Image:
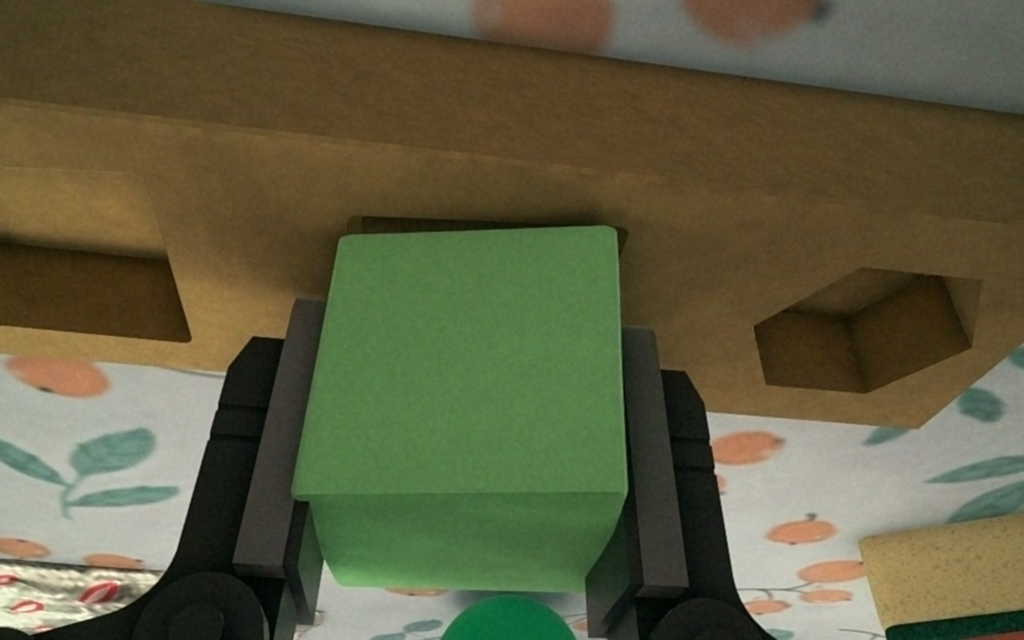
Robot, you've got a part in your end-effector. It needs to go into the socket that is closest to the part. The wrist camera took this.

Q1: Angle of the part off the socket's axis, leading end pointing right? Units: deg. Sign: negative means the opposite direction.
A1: 0
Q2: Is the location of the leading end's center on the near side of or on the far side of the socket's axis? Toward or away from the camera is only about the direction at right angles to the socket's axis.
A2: Near side
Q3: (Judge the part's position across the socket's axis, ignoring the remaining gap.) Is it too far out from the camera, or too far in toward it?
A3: Too far in toward the camera, 1.7 mm.
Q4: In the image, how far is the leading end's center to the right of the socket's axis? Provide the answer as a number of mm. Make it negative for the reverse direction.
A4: 0.3
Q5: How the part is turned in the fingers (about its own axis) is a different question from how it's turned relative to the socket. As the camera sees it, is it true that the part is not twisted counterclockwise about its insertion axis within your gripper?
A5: No
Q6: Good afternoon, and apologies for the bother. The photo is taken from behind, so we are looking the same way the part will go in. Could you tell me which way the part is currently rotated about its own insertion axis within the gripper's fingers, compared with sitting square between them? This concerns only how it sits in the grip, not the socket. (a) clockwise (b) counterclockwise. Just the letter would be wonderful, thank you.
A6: b
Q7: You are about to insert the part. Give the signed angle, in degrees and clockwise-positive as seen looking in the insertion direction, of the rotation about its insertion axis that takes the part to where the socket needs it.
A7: +7°
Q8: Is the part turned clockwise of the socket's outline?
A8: No.
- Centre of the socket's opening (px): [475, 299]
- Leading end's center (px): [477, 301]
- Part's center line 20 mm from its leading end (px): [472, 418]
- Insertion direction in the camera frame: [0.00, -0.81, 0.59]
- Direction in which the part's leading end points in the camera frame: [0.01, -0.82, 0.58]
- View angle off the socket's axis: 53°
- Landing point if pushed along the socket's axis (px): [477, 293]
